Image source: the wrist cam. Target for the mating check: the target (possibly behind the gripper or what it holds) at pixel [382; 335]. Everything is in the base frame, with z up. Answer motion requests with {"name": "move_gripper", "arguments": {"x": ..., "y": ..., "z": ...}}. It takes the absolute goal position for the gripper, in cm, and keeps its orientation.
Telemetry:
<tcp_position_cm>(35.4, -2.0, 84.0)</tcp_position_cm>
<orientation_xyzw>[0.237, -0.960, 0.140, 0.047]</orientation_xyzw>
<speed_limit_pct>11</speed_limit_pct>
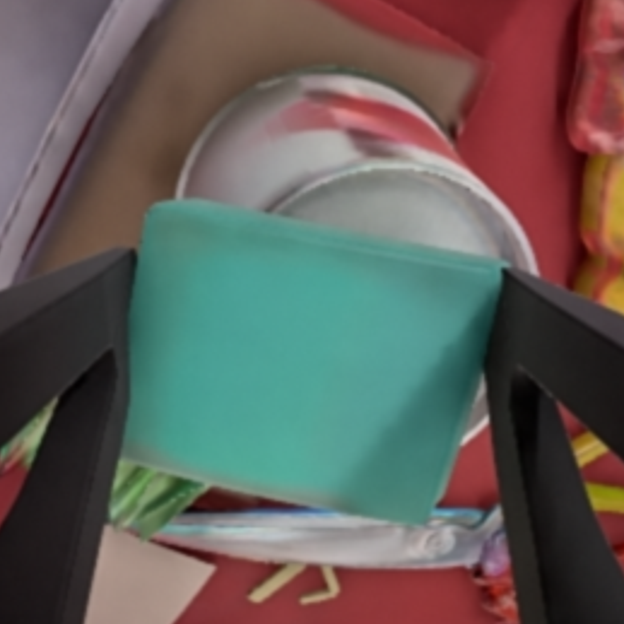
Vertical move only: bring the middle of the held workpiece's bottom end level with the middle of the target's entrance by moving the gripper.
{"name": "move_gripper", "arguments": {"x": 35.4, "y": -2.0, "z": 83.3}}
